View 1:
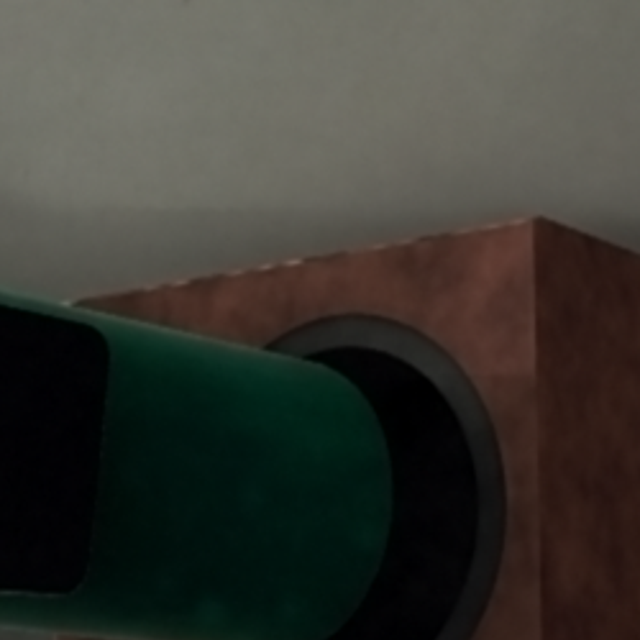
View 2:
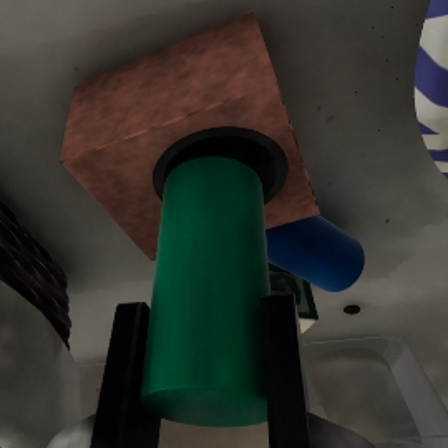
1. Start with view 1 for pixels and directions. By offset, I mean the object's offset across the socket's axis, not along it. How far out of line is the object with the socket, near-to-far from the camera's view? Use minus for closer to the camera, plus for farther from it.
+3 mm

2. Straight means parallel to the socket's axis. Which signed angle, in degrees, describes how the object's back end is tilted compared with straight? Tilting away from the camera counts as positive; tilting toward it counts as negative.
+7°

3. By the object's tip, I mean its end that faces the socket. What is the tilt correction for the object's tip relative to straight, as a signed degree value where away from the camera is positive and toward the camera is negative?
+7°
